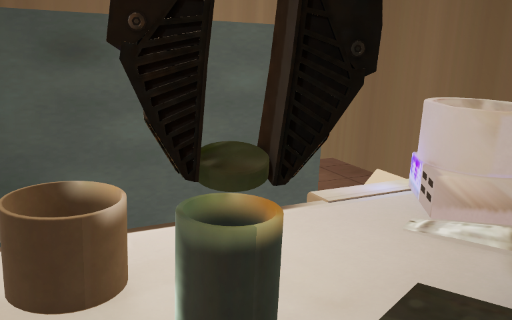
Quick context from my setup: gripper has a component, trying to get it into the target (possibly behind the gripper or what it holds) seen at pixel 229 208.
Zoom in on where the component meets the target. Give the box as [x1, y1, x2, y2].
[160, 90, 310, 240]
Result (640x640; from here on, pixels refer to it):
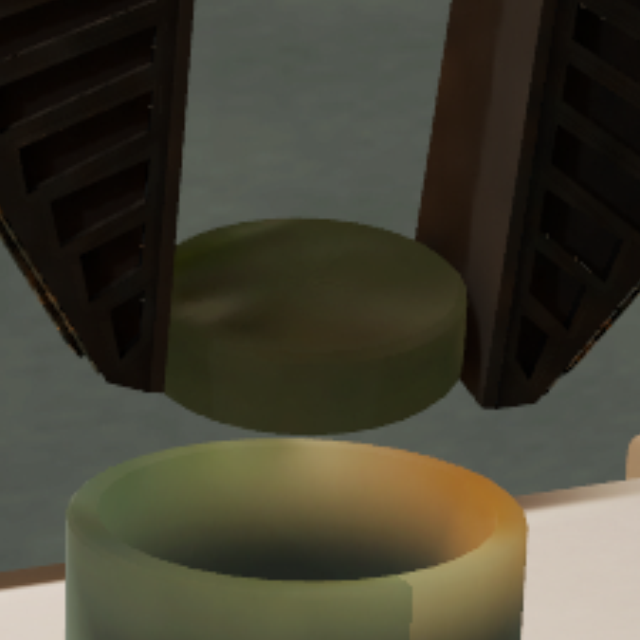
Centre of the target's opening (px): [298, 507]
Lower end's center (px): [303, 358]
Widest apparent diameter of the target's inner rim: 398 px
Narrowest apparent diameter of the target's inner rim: 135 px
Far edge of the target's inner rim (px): [300, 445]
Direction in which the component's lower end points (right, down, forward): [-0.05, 0.90, 0.44]
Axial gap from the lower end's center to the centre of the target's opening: 12.8 mm
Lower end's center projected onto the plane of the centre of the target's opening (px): [298, 506]
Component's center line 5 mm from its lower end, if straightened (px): [305, 298]

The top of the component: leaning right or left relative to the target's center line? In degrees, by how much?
0°

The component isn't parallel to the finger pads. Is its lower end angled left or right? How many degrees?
Right, 7°

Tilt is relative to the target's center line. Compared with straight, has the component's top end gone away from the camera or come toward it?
Toward

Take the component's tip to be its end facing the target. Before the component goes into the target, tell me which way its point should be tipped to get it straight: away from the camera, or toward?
Toward
